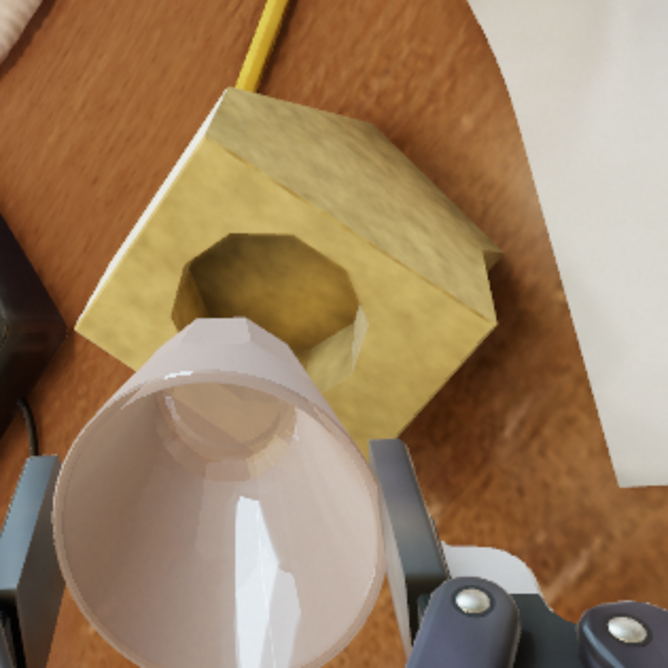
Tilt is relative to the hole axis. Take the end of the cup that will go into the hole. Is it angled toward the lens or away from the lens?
Away from the lens
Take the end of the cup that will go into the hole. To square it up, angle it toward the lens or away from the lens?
Toward the lens
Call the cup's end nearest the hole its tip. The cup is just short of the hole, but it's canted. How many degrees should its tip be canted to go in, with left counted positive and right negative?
-5°
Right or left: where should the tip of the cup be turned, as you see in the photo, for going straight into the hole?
right
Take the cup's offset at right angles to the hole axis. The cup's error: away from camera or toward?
Away from the camera.
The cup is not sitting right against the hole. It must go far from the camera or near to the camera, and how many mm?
Near to the camera, by 10.3 mm.
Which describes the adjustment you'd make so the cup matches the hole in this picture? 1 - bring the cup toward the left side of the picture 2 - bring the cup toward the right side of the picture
2
